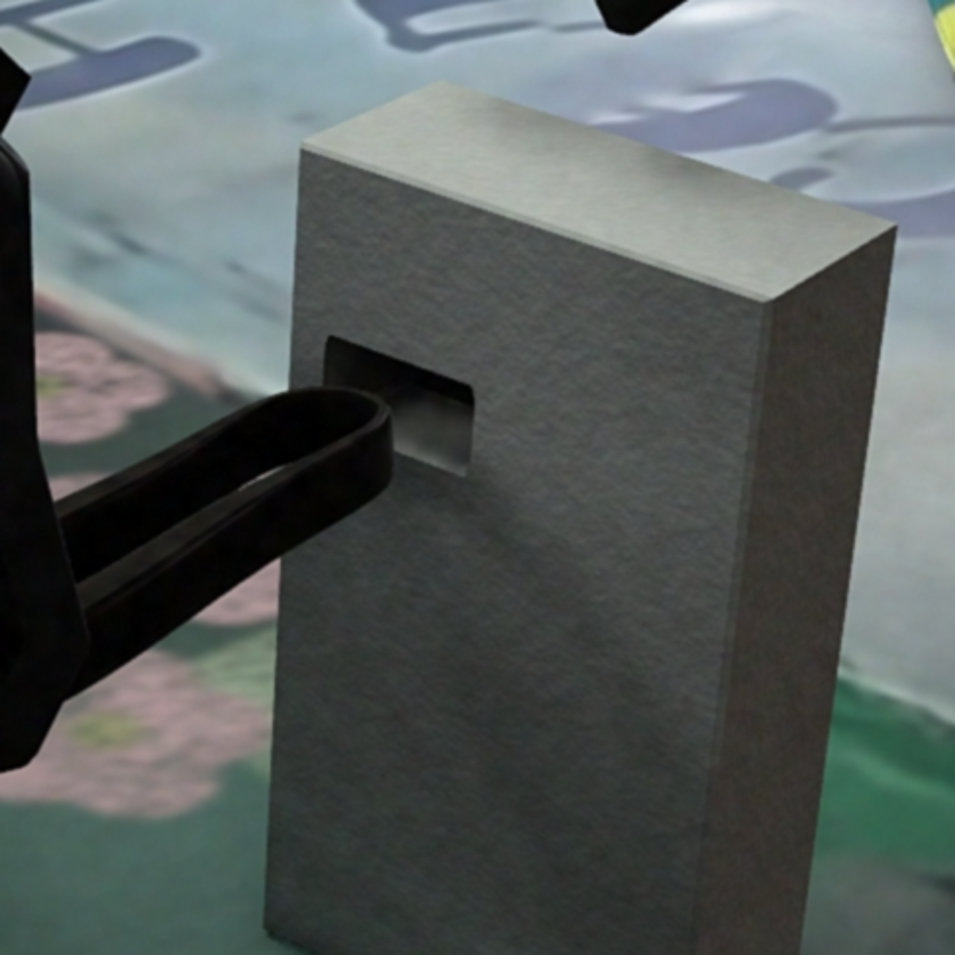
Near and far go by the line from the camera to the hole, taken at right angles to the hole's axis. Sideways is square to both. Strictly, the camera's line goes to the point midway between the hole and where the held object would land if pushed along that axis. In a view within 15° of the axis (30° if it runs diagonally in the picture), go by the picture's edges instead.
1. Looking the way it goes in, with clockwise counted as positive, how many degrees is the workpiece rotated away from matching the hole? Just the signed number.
-7

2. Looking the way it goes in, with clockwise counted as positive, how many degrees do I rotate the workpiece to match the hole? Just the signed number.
+7
